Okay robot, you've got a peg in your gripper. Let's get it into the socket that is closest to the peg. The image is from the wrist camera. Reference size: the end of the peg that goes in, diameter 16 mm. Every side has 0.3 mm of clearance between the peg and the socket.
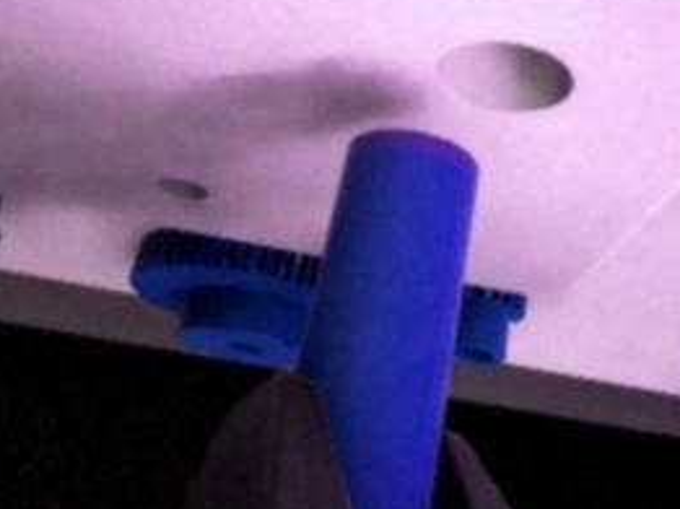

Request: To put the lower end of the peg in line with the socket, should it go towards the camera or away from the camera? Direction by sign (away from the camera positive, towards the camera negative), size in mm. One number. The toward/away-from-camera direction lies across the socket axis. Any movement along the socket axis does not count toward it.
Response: -2.4

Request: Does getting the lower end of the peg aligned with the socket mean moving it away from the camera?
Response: No

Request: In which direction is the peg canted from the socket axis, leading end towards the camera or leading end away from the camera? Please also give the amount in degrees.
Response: 0 deg

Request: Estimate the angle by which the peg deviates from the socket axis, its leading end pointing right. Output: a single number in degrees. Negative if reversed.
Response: 2

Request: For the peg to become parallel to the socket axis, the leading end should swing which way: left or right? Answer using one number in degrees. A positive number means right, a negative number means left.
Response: -2

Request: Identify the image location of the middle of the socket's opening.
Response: (503,80)

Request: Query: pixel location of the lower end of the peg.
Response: (414,158)

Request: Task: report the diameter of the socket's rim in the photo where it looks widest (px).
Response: 138

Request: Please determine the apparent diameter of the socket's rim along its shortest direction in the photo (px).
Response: 69

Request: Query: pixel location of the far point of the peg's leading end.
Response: (412,184)

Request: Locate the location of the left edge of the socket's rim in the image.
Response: (435,71)

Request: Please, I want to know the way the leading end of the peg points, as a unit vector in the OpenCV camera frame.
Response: [0.18, -0.84, 0.52]

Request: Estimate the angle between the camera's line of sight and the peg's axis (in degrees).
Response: 66

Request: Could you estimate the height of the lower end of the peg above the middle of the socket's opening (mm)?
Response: 10.9

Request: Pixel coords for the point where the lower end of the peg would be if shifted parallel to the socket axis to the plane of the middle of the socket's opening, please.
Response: (426,79)
